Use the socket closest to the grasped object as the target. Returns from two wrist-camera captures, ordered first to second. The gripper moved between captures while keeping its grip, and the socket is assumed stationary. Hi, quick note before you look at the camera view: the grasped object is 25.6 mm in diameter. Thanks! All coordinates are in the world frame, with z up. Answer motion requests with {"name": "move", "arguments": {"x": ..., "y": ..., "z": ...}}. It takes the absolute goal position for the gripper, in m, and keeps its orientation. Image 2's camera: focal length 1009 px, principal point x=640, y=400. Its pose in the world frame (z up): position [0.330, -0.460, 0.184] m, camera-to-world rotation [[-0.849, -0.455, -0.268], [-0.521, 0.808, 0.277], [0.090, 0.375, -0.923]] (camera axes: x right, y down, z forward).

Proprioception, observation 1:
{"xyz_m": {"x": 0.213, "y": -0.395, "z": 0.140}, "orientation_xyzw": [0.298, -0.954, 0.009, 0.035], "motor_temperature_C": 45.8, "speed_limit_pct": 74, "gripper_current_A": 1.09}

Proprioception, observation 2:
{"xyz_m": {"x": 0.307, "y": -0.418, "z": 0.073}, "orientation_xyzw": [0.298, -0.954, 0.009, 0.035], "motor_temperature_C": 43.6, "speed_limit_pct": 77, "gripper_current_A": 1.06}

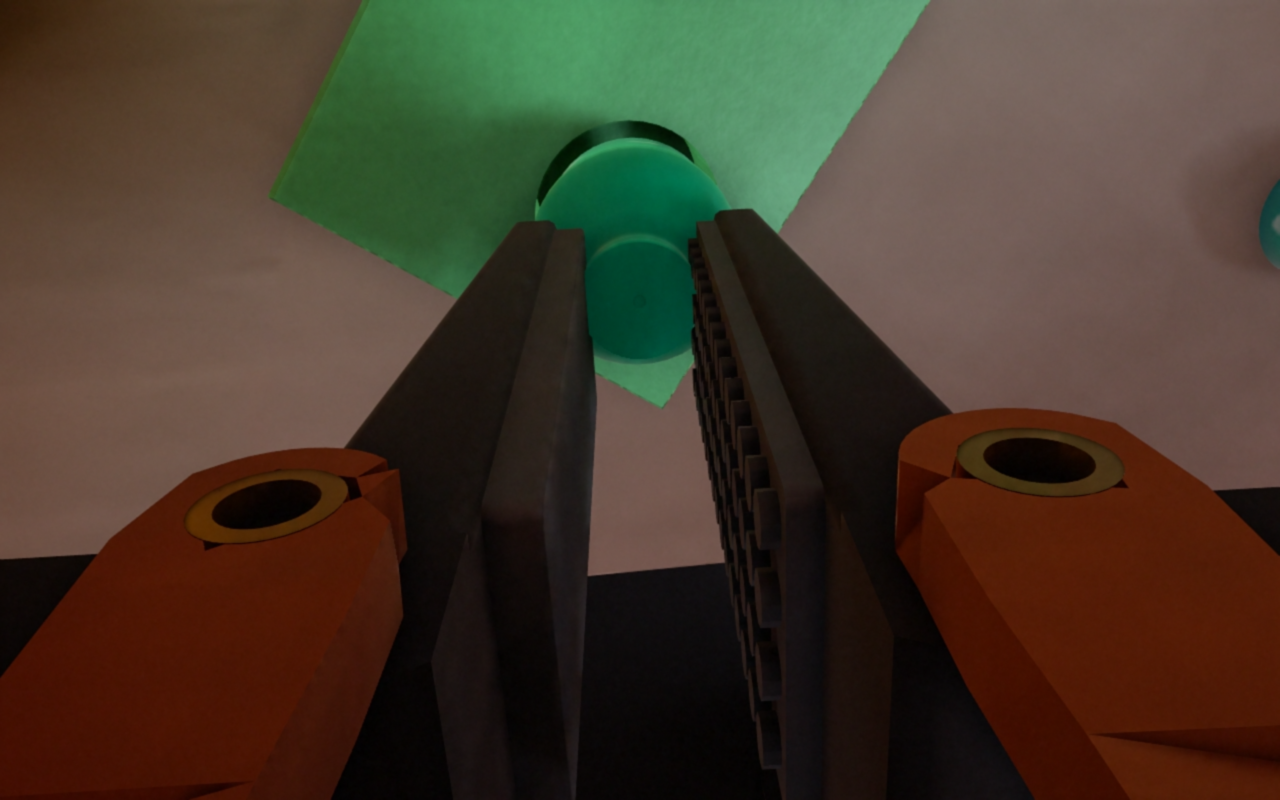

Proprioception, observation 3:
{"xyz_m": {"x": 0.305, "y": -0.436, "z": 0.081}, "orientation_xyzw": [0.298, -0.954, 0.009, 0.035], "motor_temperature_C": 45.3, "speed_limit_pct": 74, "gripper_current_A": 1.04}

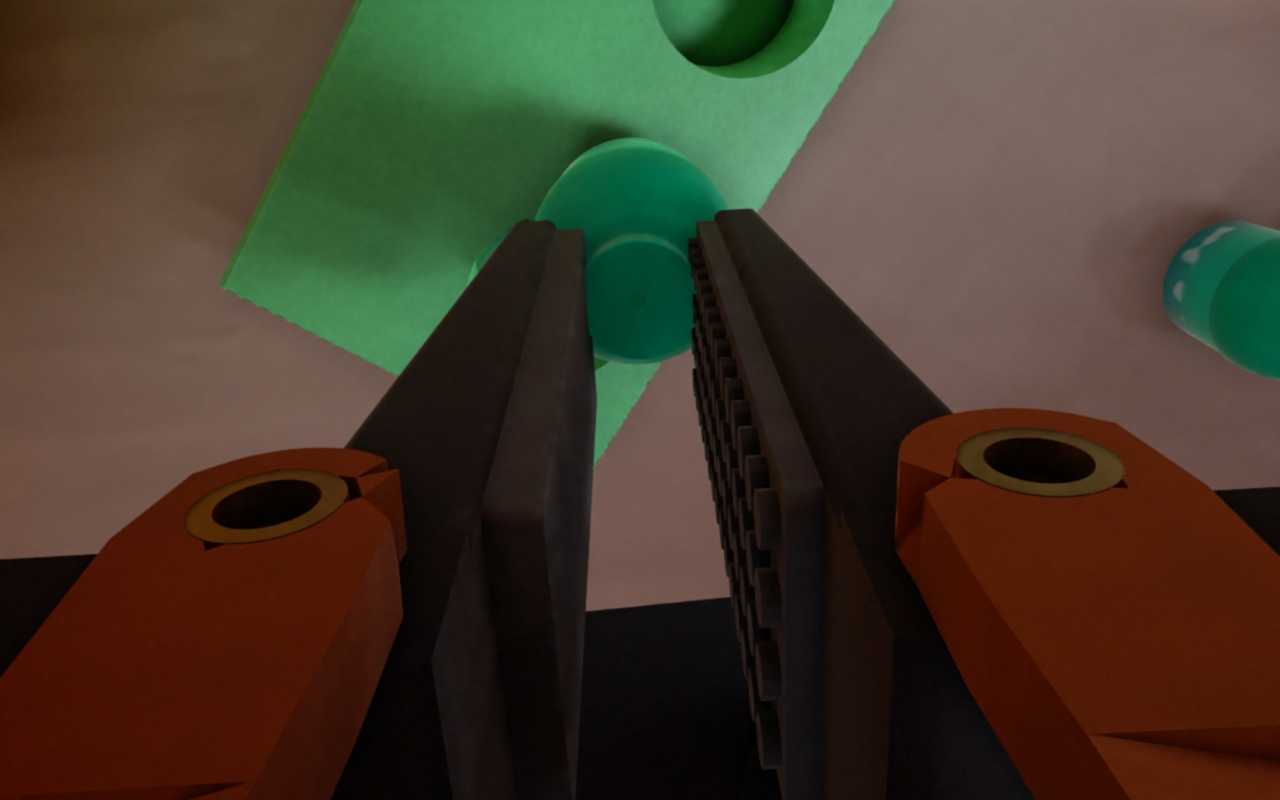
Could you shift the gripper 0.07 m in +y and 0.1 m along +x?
{"name": "move", "arguments": {"x": 0.405, "y": -0.366, "z": 0.081}}

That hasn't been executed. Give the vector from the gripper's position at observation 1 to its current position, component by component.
{"x": 0.092, "y": -0.041, "z": -0.059}
